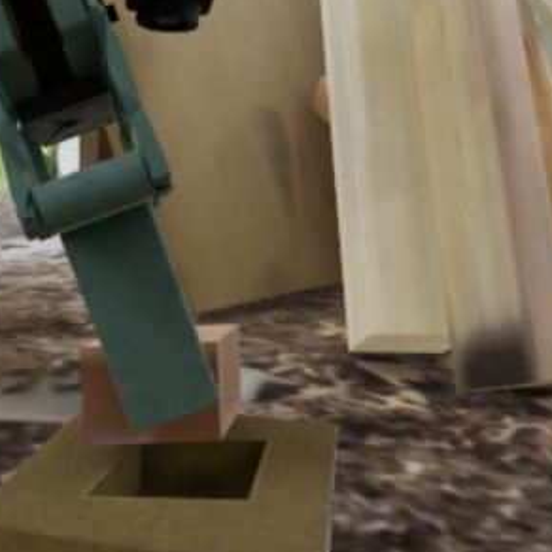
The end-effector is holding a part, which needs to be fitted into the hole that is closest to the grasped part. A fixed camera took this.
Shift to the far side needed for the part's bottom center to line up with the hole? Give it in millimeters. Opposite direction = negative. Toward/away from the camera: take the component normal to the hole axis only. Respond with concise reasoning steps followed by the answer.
Bottom at (168, 425), hole at (184, 465)
Gap along the axis ≈ 4.6 mm
Pushed straight in, it lands at (168, 440)
Its miss has a component of 24.6 px to the far side
Scale that way ≈ 1.39 px/mm
Offset = 24.6 / 1.39 = 17.7 mm
So: -17.7
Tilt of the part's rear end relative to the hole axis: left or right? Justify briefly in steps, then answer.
Bottom at (168, 425)
10 mm back along its center line: (167, 390)
If it were straight, that would be at (169, 391)
The difference has a component of 2.1 px left
At about 3.56 px/mm, that's 2.1 / 3.56 = 0.6 mm
Its rear end leans asin(0.6 / 10) = 3° that way, so its bottom points right
So: left
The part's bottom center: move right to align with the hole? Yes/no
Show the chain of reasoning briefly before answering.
Bottom at (168, 425), hole at (184, 465)
Gap along the axis ≈ 4.6 mm
Pushed straight in, it lands at (168, 440)
Its miss has a component of 16.4 px left
Scale that way ≈ 3.67 px/mm
Offset = 16.4 / 3.67 = 4.5 mm
So: yes
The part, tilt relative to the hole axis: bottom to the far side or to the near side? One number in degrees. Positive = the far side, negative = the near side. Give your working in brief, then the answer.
If it were straight, the part would be seen about 70° from end-on
It's seen about 76° from end-on
Its rear end leans 76 - 70 = 6° to the far side, so its bottom points to the near side
So: -6
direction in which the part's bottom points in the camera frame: [0.04, 1.00, 0.08]
